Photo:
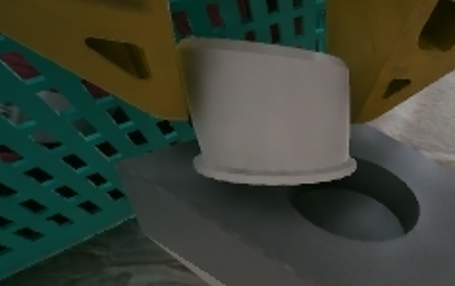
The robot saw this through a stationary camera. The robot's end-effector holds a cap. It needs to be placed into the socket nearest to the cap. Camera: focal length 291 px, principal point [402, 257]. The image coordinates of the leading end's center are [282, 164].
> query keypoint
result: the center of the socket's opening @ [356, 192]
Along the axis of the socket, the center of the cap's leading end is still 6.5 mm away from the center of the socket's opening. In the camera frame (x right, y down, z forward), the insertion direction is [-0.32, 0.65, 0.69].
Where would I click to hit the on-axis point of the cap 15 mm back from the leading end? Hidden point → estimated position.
[273, 87]

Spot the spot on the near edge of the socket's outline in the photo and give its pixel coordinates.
[355, 240]

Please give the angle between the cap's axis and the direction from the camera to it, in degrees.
78

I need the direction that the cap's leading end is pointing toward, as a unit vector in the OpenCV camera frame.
[-0.08, 0.87, 0.48]

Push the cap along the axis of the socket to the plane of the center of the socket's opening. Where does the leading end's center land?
[281, 188]

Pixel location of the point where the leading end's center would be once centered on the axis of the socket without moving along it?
[362, 172]

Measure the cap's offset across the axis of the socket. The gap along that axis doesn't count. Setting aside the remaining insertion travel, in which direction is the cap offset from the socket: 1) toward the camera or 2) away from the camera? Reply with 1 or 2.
1

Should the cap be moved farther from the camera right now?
Yes

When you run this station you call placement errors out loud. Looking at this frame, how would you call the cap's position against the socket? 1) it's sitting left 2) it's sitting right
1

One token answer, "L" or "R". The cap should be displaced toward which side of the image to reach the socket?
R

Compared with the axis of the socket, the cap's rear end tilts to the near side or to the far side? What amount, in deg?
19° to the far side

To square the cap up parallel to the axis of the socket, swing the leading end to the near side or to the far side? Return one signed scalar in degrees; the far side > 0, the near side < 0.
19

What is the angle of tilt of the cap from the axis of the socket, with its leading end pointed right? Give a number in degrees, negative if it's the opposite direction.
11

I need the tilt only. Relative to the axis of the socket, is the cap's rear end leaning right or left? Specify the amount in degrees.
11° left
